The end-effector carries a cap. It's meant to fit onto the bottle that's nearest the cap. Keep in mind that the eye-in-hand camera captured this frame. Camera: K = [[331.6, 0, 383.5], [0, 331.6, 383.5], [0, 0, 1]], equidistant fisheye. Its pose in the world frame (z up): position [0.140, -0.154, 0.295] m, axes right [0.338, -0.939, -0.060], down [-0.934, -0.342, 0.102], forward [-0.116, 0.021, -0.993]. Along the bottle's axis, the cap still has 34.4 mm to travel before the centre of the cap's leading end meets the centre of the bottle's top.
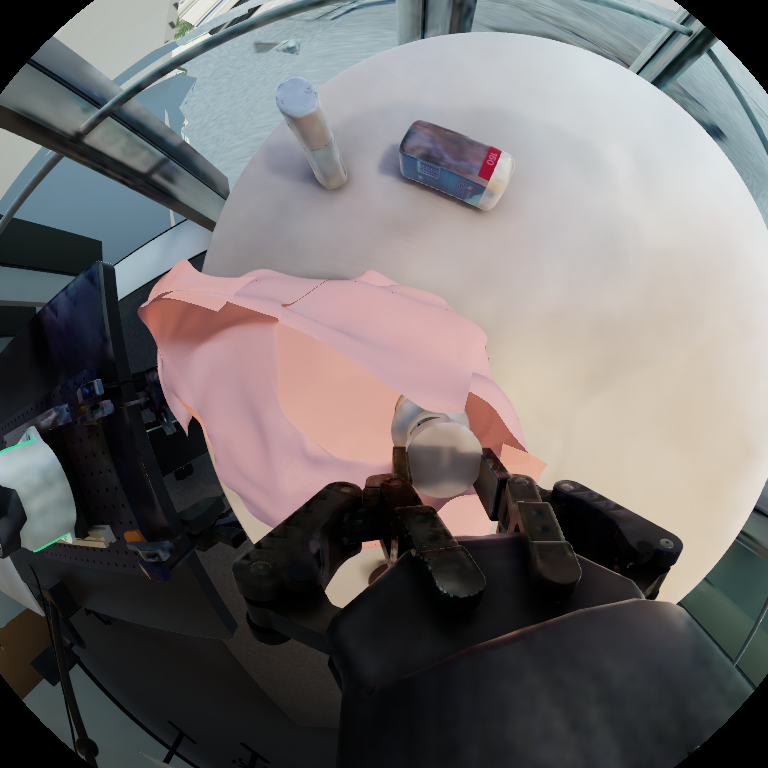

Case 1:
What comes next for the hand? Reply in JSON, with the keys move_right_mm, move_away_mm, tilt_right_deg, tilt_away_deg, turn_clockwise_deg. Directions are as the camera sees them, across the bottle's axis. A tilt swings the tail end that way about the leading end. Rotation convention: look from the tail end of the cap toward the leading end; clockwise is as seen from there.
{"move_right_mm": -1.8, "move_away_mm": 1.7, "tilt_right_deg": -1, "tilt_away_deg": 0, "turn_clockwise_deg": 0}

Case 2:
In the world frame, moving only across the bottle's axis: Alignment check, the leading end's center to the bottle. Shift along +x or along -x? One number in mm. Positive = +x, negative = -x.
-2.5

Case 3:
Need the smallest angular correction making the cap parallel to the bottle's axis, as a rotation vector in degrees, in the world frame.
[-1, 0, 0]

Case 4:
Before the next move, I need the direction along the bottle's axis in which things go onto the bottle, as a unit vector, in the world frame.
[0.00, 0.00, -1.00]

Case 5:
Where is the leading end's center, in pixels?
(441, 454)

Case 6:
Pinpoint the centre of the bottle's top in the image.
(433, 440)

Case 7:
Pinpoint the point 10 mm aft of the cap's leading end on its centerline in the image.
(443, 460)

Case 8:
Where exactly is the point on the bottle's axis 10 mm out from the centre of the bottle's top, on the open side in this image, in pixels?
(434, 445)

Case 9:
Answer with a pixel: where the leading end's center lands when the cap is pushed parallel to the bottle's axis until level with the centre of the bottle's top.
(435, 437)

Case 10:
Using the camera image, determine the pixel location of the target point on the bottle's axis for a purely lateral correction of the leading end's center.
(439, 458)

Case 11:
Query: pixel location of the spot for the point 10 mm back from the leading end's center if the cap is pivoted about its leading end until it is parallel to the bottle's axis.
(443, 460)
